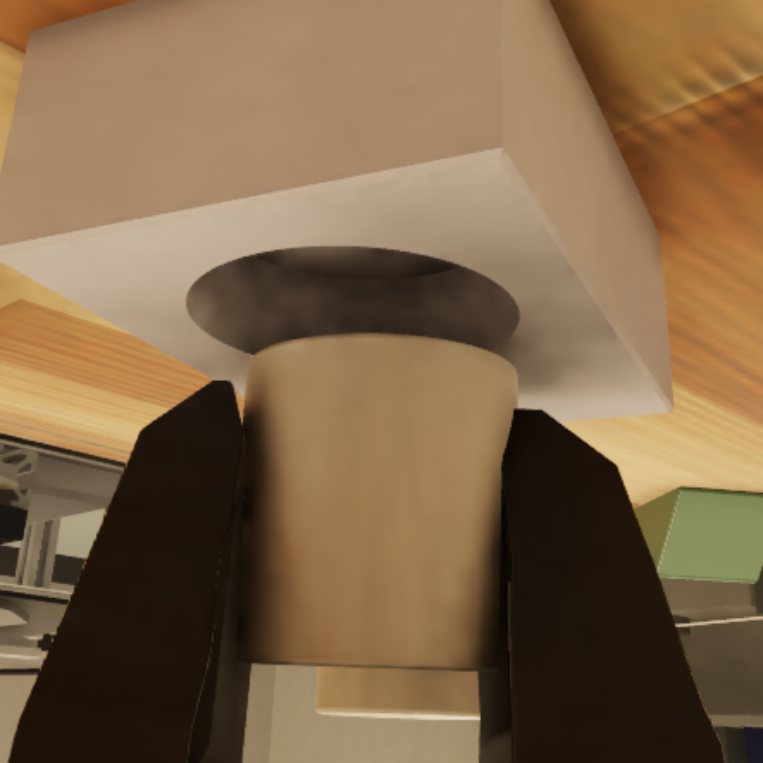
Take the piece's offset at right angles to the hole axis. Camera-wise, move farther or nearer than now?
Nearer
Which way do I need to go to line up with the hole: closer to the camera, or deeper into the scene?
Closer to the camera.
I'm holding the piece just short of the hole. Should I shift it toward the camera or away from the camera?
I should shift it toward the camera.
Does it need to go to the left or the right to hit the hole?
left
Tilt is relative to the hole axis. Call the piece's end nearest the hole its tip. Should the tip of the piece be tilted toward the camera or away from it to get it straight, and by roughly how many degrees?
Away from the camera, 4°
